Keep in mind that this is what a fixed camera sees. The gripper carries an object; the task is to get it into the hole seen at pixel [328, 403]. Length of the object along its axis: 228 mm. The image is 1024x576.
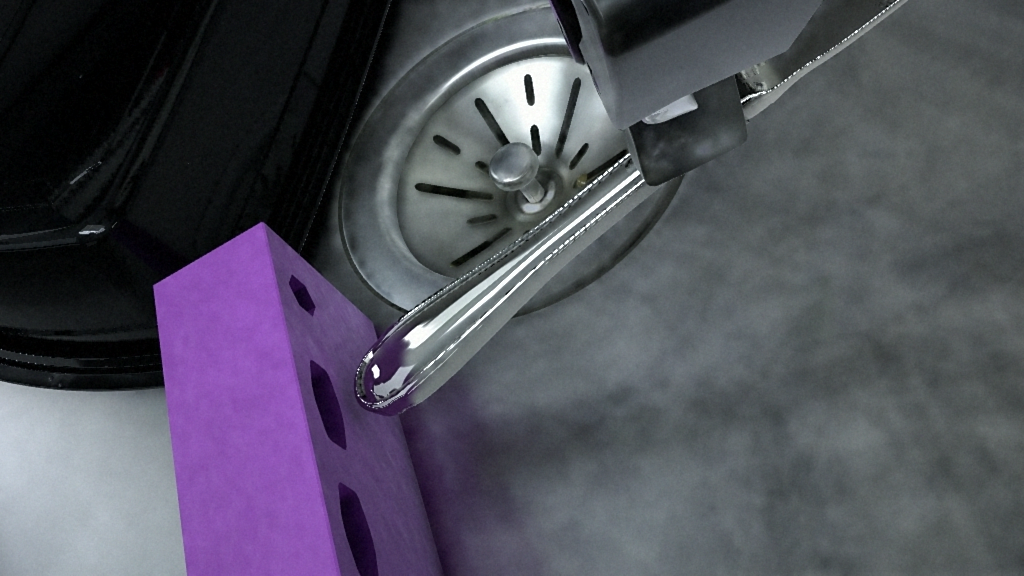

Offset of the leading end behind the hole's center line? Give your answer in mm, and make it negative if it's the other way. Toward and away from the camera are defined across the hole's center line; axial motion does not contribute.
14

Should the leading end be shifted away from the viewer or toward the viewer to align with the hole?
toward

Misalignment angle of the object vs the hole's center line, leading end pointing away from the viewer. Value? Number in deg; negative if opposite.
16.1
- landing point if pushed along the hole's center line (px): (352, 403)
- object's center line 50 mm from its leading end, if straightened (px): (545, 298)
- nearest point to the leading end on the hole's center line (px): (339, 397)

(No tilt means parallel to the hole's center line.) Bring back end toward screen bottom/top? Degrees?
Toward screen bottom, 8.8°

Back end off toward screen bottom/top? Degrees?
Toward screen top, 8.8°
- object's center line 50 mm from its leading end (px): (511, 277)
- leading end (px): (363, 397)
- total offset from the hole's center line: 15 mm
